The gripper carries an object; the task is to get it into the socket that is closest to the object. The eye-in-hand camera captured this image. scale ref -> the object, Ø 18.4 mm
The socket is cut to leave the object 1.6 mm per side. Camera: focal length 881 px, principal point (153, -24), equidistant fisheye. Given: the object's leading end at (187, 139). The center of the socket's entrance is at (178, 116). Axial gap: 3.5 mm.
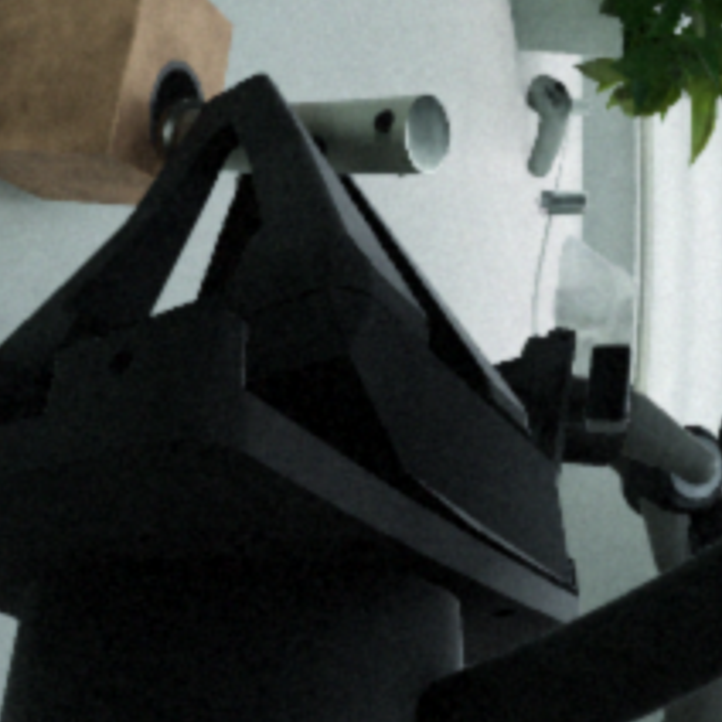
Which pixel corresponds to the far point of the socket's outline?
(201, 117)

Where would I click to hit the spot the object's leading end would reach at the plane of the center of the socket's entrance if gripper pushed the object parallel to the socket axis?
(172, 139)

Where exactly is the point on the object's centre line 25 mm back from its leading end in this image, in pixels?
(269, 138)

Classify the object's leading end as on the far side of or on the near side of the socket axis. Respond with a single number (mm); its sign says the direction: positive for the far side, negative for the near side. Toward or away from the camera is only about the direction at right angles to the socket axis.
-3

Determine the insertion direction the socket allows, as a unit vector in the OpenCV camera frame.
[-0.85, 0.09, 0.51]

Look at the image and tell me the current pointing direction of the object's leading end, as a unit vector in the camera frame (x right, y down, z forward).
[-0.61, 0.15, 0.78]

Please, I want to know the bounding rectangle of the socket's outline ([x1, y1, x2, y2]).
[153, 68, 201, 165]

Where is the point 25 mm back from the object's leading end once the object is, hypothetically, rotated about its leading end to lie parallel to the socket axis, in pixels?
(294, 139)

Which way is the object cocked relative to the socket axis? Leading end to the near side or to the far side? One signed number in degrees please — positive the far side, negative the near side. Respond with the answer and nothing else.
20.9

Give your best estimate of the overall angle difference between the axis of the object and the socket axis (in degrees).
20.9
